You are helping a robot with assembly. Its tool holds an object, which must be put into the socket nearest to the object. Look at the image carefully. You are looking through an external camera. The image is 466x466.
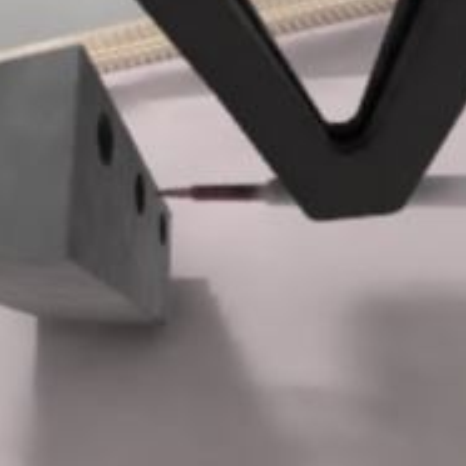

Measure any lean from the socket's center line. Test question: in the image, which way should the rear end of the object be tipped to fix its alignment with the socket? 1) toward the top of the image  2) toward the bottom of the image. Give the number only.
1
